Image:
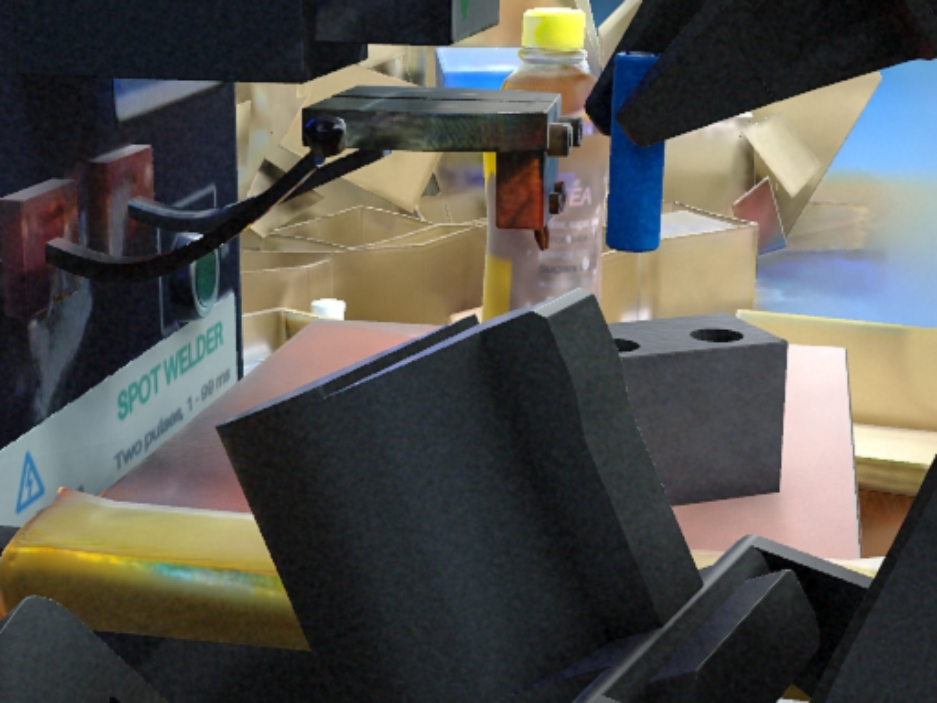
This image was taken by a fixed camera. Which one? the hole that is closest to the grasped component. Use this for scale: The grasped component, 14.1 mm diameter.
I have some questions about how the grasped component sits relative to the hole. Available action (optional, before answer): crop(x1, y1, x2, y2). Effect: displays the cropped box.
crop(500, 90, 810, 400)
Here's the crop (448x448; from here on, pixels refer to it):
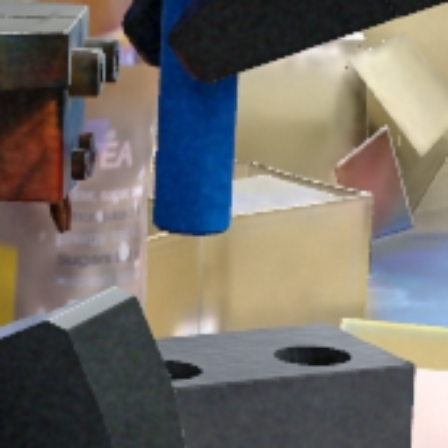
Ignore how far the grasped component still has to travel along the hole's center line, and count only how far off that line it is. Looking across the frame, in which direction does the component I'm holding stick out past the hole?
To the right.
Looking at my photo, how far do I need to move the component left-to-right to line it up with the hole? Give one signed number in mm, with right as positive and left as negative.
-4.6 mm
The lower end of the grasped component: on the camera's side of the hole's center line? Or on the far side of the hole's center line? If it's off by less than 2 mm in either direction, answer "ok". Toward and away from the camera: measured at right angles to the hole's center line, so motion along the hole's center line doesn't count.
Camera's side
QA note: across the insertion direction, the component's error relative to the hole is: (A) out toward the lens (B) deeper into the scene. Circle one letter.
A
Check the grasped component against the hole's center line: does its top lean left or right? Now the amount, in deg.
1° right
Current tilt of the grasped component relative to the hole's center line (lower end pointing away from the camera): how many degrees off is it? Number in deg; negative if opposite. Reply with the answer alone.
0
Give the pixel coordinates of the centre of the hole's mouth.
(162, 370)
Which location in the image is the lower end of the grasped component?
(191, 228)
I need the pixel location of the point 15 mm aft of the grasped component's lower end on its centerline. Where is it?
(195, 146)
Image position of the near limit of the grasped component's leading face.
(191, 236)
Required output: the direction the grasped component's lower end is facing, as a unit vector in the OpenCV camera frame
[-0.03, 0.96, 0.26]
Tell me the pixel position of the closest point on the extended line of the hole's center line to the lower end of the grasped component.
(166, 219)
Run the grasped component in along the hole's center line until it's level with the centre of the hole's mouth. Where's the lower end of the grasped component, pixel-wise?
(186, 381)
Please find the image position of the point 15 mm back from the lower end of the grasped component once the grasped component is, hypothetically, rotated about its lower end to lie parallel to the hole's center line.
(193, 146)
